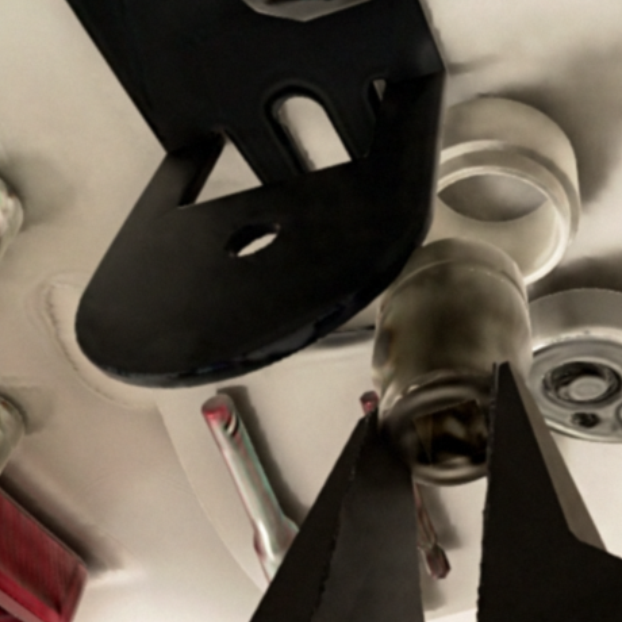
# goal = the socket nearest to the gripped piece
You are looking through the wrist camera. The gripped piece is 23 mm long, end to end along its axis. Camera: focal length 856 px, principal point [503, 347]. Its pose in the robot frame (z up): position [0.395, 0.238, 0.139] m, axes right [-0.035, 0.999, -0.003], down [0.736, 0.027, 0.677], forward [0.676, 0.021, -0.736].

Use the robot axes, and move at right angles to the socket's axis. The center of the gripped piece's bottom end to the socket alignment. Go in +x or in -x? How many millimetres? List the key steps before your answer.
Move right ≈ 4.8 mm, along [0.02, 1.00, 0.00]
Move away from the camera ≈ 8.3 mm, along [1.00, -0.02, 0.00]
x: 4.8 × 0.02 + 8.3 × 1.0 = 8.4 mm
=> +x, 8.4 mm
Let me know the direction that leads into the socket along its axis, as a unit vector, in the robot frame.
[0.00, 0.00, -1.00]
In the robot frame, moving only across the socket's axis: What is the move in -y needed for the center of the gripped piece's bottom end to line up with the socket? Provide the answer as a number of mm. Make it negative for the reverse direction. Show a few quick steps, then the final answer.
Move right ≈ 4.8 mm, along [0.02, 1.00, 0.00]
Move away from the camera ≈ 8.3 mm, along [1.00, -0.02, 0.00]
y: 4.8 × 1.0 + 8.3 × -0.02 = 4.6 mm
=> -4.6
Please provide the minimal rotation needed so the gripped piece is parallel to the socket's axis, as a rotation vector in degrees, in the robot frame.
[4, 0, 0]
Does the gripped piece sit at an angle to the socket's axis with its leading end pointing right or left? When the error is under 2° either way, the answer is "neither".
Left
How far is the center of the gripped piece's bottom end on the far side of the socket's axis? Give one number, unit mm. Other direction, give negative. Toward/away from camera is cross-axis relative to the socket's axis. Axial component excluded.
-8.3
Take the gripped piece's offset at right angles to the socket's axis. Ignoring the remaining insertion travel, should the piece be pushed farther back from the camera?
Yes.
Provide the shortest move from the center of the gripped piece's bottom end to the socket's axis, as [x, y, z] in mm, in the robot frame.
[8.4, 4.6, 0.0]
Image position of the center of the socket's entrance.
[491, 231]
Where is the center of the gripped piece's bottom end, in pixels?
[453, 303]
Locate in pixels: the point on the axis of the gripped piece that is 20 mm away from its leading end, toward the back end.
[458, 423]
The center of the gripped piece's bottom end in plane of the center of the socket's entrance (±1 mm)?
No
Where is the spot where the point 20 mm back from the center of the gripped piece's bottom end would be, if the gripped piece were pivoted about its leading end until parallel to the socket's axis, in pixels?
[444, 424]
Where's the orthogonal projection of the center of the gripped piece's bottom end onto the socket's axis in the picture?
[488, 354]
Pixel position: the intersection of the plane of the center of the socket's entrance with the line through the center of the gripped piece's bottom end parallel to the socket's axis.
[461, 183]
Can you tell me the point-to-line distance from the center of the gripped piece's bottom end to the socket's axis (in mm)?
9.6 mm
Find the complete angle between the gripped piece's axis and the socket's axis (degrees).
4°
